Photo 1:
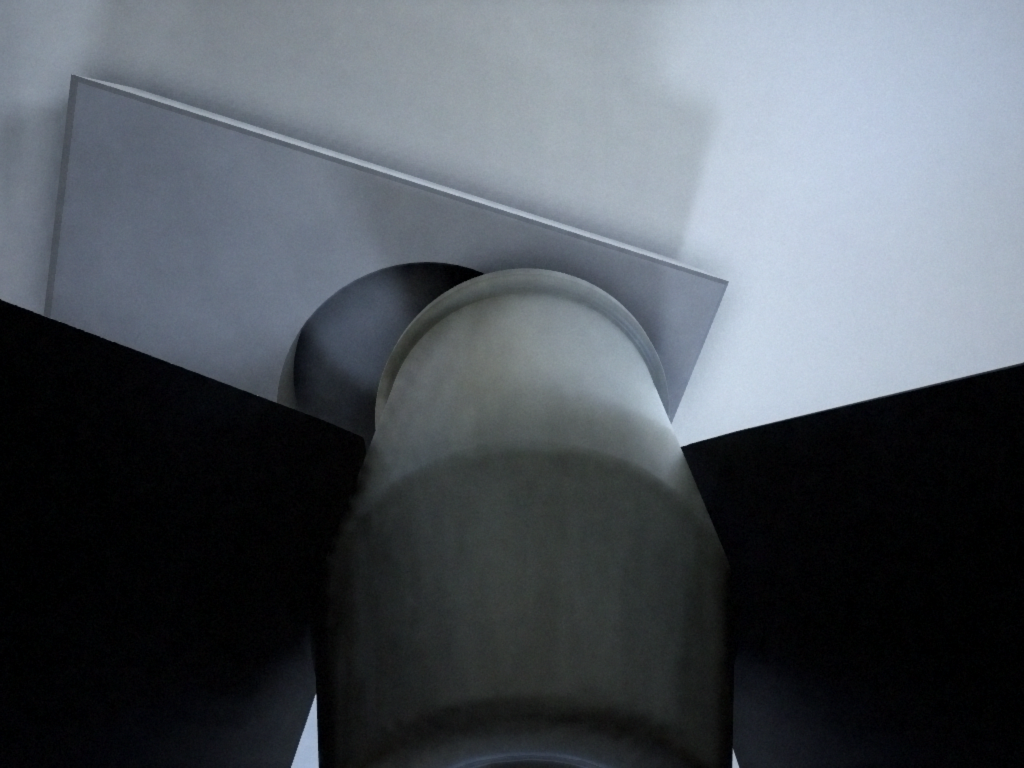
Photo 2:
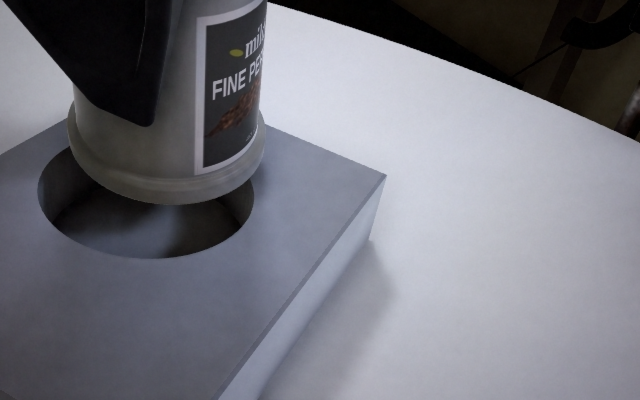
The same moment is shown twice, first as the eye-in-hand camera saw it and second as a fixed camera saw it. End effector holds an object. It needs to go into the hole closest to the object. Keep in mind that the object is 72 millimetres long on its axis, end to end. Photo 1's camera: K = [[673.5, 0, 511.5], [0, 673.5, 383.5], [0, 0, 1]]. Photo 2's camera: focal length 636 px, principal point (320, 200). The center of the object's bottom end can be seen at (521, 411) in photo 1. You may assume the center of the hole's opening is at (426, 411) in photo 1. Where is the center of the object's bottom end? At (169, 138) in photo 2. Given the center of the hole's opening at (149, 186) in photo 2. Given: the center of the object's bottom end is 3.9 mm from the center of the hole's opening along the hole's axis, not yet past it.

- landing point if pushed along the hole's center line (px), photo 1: (517, 403)
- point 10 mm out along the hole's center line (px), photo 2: (149, 151)
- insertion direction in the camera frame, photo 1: [-0.15, -0.33, 0.93]
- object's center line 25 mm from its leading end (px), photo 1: (525, 490)
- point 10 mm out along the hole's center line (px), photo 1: (428, 435)
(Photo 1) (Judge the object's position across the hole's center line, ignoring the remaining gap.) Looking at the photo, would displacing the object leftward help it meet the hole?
Yes
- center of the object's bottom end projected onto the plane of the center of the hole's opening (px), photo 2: (169, 151)
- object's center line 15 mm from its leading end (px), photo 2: (169, 89)
